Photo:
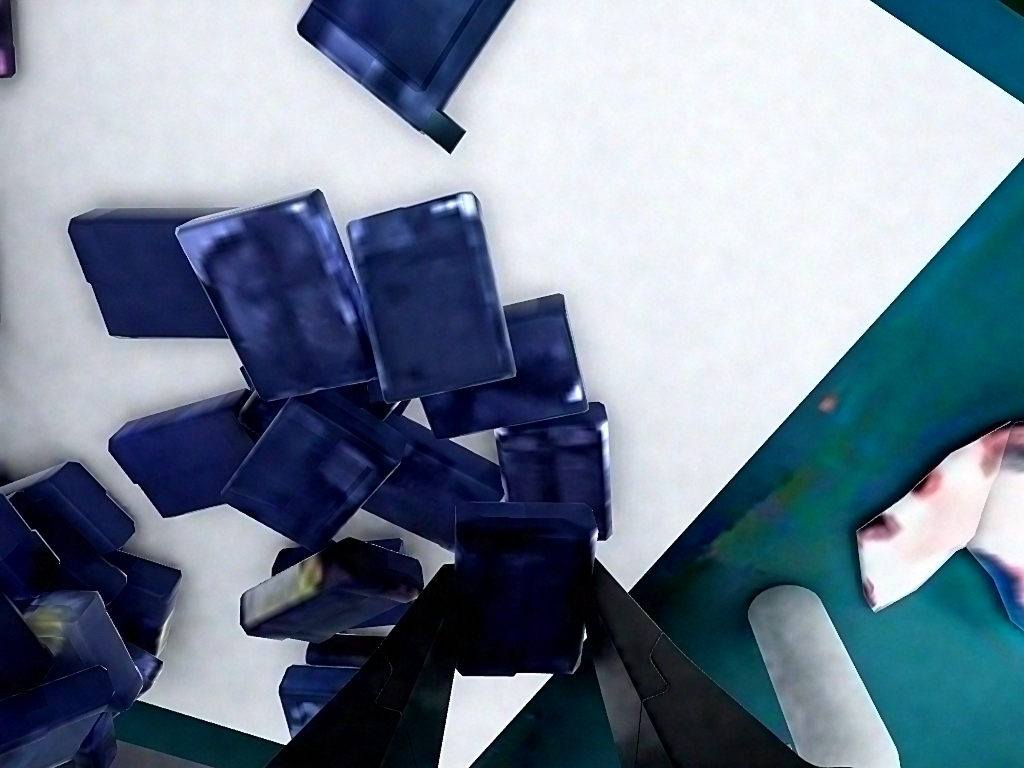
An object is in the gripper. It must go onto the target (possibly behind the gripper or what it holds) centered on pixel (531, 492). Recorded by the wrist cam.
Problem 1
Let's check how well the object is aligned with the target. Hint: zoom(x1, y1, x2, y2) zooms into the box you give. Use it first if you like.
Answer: zoom(420, 380, 780, 740)
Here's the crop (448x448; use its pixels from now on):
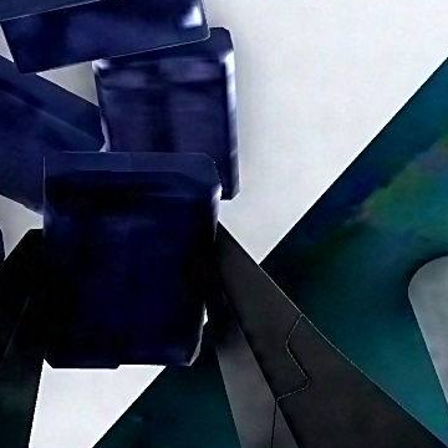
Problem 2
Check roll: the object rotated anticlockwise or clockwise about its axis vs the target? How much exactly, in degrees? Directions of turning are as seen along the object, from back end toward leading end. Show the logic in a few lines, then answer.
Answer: Across its leading end, its midline runs from (43, 238) to (199, 239)
Matched to the target, that would run from (44, 248) to (199, 229)
So it's rolled about 9° clockwise
=> Clockwise, 9°
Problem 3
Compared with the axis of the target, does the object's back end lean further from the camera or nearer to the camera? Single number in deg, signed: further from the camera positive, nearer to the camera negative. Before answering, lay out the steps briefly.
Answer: If it were straight, the object would be seen about 47° from end-on
It's seen about 42° from end-on
Its back end leans 47 - 42 = 5° nearer to the camera, so its leading end points further from the camera
=> -5
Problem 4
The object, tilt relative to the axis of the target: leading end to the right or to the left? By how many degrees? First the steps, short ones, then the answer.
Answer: Leading end at (121, 239)
10 mm back along its center line: (124, 274)
If it were straight, that would be at (119, 277)
The difference has a component of 4.5 px to the right
At about 4.97 px/mm, that's 4.5 / 4.97 = 0.9 mm
Its back end leans asin(0.9 / 10) = 5° that way, so its leading end points to the left
=> Left, 5°
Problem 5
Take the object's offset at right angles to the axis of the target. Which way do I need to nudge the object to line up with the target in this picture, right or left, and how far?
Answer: Right, 3.3 mm
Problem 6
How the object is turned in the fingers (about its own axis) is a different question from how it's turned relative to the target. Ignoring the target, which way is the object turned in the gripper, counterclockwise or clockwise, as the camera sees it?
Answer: It's turned clockwise in the gripper.
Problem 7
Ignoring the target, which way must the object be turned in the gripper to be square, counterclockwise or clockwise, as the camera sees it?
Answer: It must be turned counterclockwise in the gripper.
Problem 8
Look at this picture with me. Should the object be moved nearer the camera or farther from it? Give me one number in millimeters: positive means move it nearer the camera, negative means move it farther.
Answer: +1.9 mm
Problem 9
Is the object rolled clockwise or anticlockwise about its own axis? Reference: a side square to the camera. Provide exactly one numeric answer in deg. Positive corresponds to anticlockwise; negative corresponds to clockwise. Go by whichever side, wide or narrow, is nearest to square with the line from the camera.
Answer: -7
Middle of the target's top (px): (139, 140)
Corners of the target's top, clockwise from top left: (97, 66), (161, 61), (176, 206), (119, 209)
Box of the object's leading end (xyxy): [42, 147, 210, 319]
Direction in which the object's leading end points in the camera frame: [-0.05, -0.41, 0.91]
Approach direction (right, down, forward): [0.04, -0.49, 0.87]
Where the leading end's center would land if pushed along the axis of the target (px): (125, 146)
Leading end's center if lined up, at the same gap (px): (137, 233)
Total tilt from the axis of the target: 7°
